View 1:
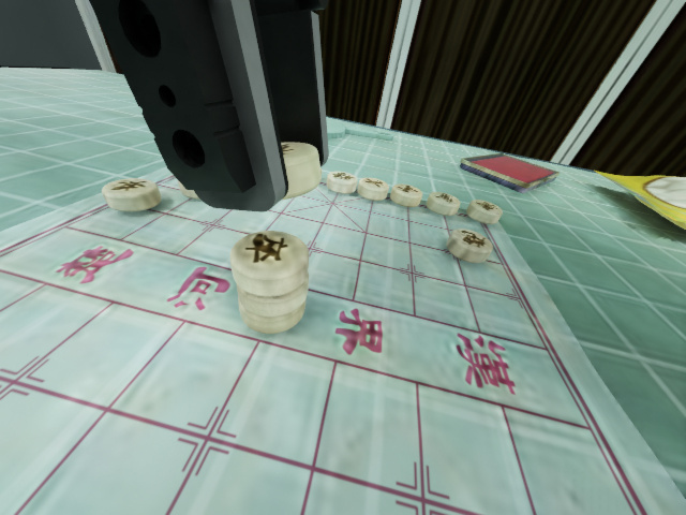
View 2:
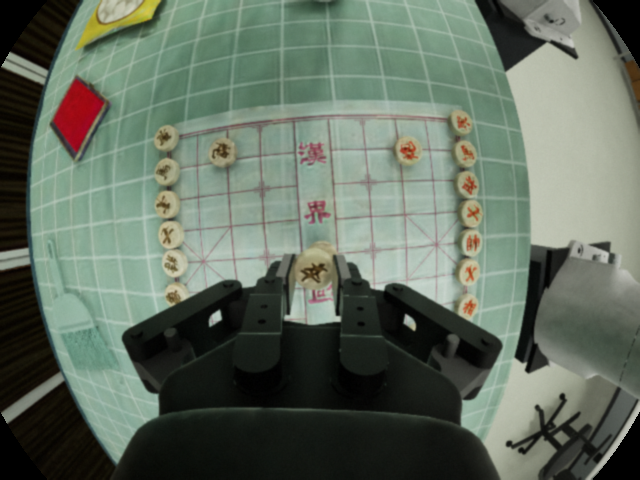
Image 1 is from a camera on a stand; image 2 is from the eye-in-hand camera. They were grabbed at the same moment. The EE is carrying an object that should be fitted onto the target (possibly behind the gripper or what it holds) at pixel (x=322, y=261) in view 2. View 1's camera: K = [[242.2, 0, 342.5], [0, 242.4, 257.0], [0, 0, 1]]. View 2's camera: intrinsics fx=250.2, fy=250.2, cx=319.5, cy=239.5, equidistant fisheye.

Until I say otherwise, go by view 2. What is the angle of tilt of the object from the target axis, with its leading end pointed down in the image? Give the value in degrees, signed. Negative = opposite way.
-12

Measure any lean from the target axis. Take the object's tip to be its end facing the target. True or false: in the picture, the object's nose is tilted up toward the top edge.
True

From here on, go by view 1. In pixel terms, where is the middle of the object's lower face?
(279, 186)

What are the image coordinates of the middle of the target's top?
(270, 249)

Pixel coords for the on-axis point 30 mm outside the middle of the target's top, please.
(266, 154)

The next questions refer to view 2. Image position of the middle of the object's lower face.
(313, 266)

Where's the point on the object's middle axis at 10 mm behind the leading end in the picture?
(313, 272)

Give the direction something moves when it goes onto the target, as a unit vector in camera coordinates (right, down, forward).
[-0.01, -0.09, 1.00]

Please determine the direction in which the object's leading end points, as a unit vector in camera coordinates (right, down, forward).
[-0.01, -0.28, 0.96]

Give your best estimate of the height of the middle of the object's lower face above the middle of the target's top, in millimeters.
20

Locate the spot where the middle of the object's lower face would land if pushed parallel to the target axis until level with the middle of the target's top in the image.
(314, 260)

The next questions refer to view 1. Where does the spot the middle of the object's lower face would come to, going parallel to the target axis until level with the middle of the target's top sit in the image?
(280, 240)
